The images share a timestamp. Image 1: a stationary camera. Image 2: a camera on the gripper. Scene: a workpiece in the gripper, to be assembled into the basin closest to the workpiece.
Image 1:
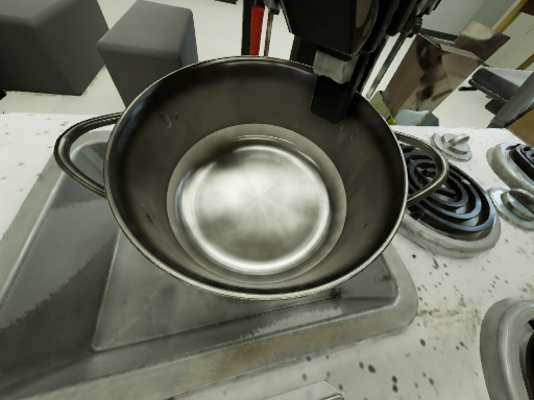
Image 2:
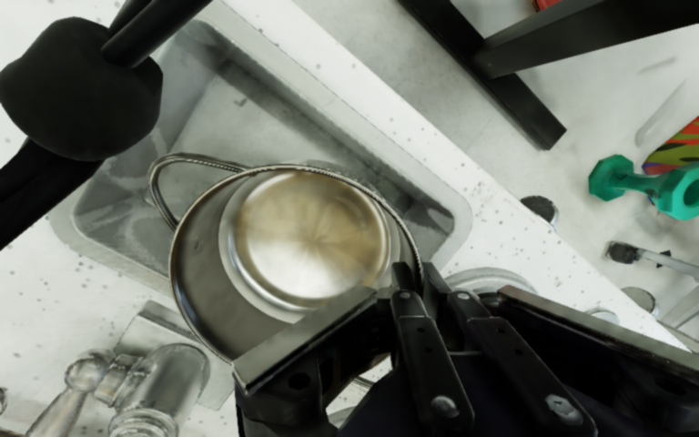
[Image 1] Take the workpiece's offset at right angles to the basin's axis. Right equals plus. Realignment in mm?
-23.4 mm
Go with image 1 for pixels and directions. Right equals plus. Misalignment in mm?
23.4 mm
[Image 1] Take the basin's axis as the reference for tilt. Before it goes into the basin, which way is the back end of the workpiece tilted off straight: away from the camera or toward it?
The back end is tilted 8° toward the camera.
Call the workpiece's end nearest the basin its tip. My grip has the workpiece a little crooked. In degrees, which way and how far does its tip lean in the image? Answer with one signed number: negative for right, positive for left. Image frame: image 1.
-4°
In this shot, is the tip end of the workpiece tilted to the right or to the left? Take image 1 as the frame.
It's tilted to the right.
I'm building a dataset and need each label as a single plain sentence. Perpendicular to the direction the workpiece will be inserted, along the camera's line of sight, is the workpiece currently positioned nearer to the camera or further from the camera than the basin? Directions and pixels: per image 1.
It is positioned further from the camera.
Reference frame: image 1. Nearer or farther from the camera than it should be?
farther
